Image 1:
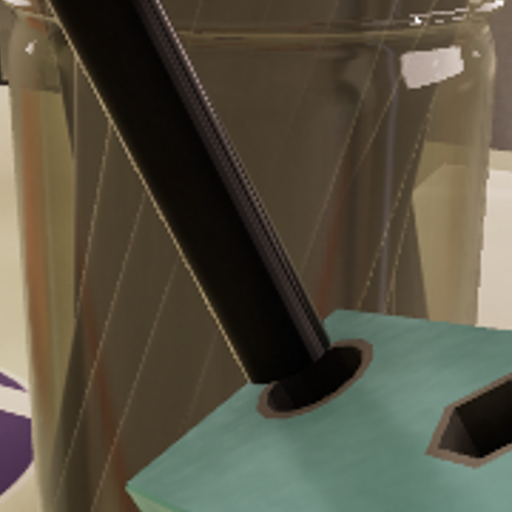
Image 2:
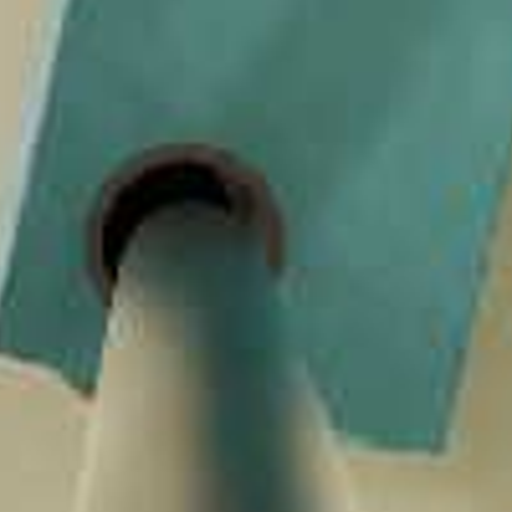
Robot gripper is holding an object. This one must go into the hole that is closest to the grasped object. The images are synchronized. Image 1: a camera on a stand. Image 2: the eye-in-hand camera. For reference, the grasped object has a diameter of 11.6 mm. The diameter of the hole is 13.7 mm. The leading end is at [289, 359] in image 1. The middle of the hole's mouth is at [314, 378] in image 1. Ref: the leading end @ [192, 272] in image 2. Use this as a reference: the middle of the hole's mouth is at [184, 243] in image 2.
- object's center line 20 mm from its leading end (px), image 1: [217, 219]
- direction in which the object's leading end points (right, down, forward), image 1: [0.43, 0.86, 0.29]
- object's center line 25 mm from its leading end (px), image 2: [195, 301]
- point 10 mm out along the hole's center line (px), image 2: [195, 251]
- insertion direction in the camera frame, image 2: [-0.06, -0.01, 1.00]
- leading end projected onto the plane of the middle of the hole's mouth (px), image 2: [189, 270]
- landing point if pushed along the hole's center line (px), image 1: [301, 380]
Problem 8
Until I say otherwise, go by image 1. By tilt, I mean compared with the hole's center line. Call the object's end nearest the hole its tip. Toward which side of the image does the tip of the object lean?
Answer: Left
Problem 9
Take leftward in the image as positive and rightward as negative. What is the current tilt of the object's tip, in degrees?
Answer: 3°
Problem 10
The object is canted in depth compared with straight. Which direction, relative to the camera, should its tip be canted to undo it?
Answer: Away from the camera
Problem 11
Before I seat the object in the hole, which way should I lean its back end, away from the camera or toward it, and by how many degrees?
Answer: Toward the camera, by 3 degrees.
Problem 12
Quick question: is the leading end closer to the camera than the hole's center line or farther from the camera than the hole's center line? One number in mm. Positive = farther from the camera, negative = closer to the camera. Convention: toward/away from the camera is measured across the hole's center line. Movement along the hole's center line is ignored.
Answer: +1.5
